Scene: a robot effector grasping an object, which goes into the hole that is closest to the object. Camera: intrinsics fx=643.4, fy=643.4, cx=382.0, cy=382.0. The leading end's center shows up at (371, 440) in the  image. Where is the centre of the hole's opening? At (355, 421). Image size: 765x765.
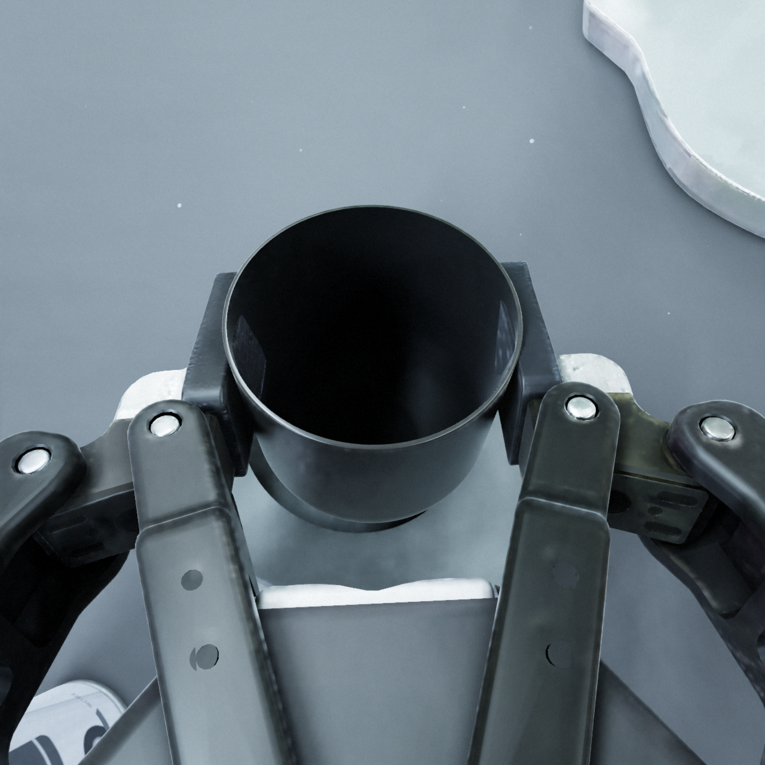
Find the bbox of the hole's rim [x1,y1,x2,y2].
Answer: [240, 327, 463, 532]
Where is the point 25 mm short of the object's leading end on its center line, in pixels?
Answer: (372, 391)
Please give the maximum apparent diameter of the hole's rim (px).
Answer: 225
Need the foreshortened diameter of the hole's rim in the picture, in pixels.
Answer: 203
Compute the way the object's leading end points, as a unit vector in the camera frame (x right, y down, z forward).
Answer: [-0.02, 0.50, 0.86]
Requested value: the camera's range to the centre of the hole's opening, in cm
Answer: 16.6 cm
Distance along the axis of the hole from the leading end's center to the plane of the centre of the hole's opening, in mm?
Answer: 4 mm
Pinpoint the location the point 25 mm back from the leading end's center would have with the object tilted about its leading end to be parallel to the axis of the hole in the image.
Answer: (389, 395)
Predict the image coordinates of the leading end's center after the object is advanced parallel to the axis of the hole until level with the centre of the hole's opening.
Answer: (369, 447)
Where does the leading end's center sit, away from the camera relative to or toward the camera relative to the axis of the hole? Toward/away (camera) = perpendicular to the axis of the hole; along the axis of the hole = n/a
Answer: toward
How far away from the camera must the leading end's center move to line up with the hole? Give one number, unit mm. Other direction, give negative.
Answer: 6
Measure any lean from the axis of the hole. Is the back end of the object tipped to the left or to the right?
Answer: left
